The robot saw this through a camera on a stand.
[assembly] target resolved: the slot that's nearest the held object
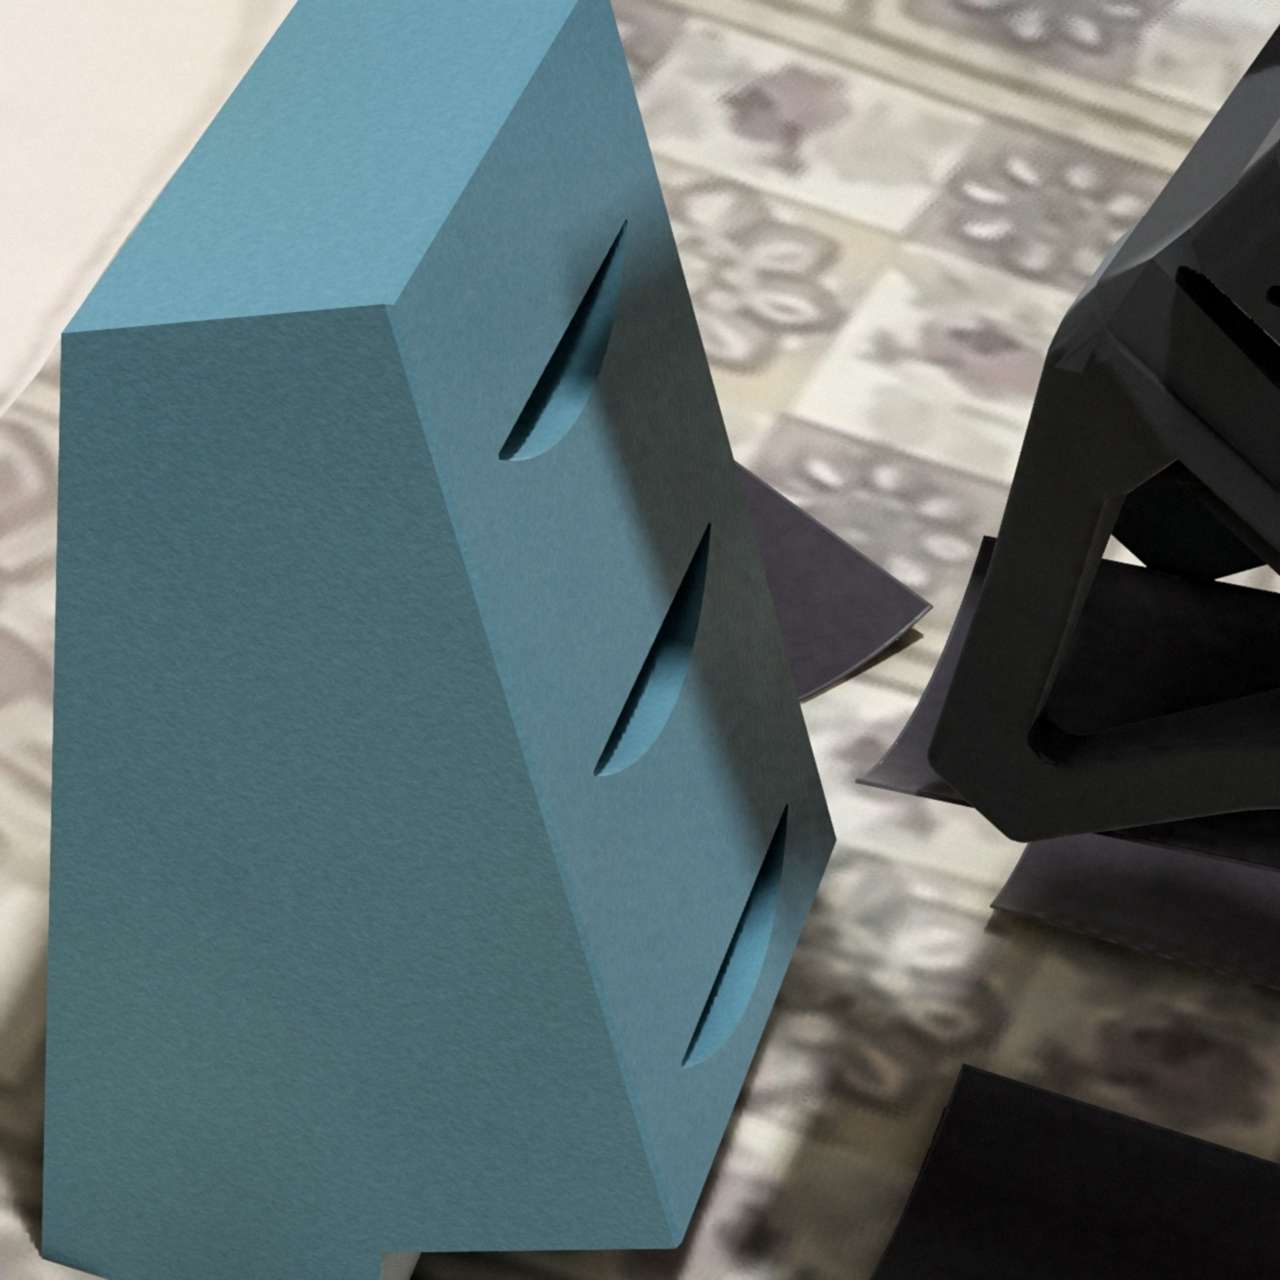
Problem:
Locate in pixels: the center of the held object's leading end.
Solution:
[921, 677]

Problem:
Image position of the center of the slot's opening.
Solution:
[663, 675]

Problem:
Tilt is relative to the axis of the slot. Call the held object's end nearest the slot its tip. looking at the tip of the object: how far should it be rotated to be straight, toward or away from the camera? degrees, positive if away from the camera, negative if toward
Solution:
+4°

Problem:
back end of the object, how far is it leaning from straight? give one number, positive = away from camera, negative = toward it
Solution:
+4°

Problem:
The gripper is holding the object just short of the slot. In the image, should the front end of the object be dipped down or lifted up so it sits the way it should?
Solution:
down

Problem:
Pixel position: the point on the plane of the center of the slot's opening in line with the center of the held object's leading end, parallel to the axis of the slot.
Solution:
[664, 692]

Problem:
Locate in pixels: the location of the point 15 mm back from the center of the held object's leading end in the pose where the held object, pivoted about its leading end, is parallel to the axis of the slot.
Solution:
[1046, 669]

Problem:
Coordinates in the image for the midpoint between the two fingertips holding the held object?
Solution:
[1055, 668]

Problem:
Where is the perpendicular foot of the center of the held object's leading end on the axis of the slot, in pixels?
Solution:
[920, 660]

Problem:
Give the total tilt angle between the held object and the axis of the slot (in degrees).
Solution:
15
